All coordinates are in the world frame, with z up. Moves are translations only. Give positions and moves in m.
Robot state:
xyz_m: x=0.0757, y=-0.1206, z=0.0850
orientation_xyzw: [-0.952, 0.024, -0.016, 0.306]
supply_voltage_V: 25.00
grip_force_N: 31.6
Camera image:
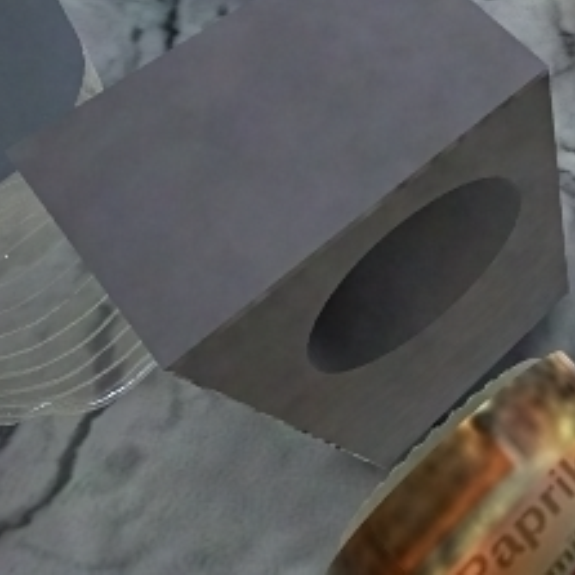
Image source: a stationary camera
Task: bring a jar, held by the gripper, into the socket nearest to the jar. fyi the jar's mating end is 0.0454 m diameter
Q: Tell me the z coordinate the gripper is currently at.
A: 0.0850
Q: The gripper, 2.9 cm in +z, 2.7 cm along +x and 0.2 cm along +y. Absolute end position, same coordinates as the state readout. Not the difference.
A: x=0.1027, y=-0.1186, z=0.1140
